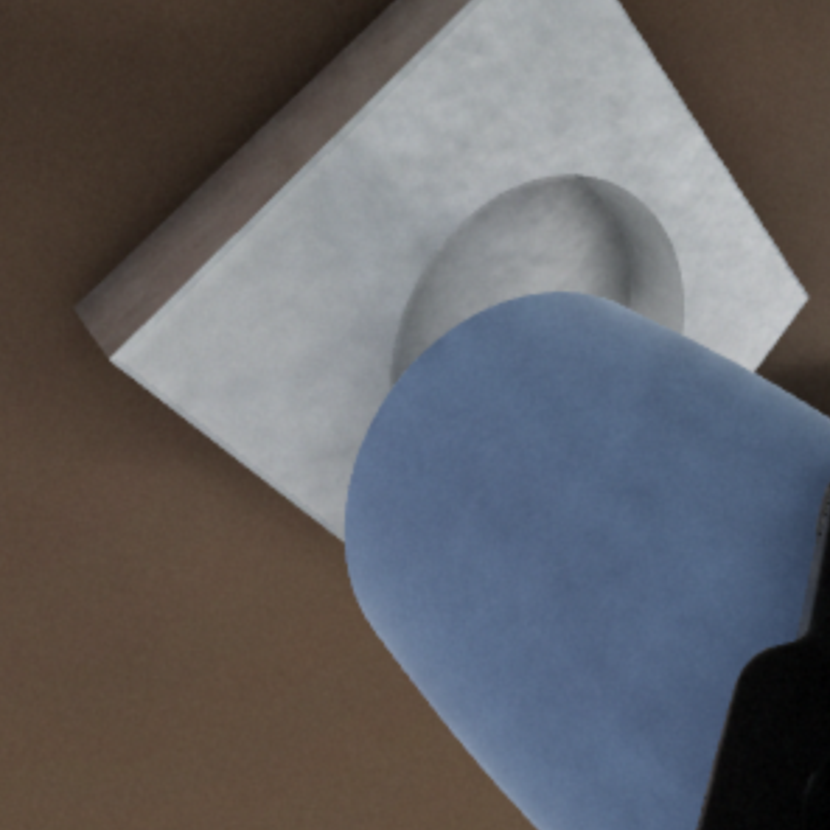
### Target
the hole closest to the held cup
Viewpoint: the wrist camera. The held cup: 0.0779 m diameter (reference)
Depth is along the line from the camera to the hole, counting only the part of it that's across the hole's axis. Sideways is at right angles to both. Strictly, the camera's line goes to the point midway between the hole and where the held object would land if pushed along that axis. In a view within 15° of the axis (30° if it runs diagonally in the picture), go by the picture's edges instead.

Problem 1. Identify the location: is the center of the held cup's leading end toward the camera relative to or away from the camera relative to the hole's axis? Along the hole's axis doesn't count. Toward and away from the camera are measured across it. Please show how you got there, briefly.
Leading end at (537,486), hole at (552,348)
Gap along the axis ≈ 30.2 mm
Pushed straight in, it lands at (461,429)
Its miss has a component of 33.9 px toward the camera
Scale that way ≈ 3.46 px/mm
Offset = 33.9 / 3.46 = 9.8 mm
Final answer: Toward
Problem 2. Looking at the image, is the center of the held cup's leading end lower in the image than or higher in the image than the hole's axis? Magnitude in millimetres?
25.7 mm lower
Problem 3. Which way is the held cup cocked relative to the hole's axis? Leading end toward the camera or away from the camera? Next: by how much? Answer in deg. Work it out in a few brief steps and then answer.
If it were straight, the held cup would be seen about 43° from end-on
It's seen about 36° from end-on
Its rear end leans 43 - 36 = 7° toward the camera, so its leading end points away from the camera
Final answer: 7° away
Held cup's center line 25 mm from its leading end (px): (603,539)
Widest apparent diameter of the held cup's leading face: 415 px
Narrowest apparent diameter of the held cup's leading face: 325 px
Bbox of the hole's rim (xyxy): [391, 174, 683, 517]
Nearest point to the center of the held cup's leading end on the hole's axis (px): (634,392)
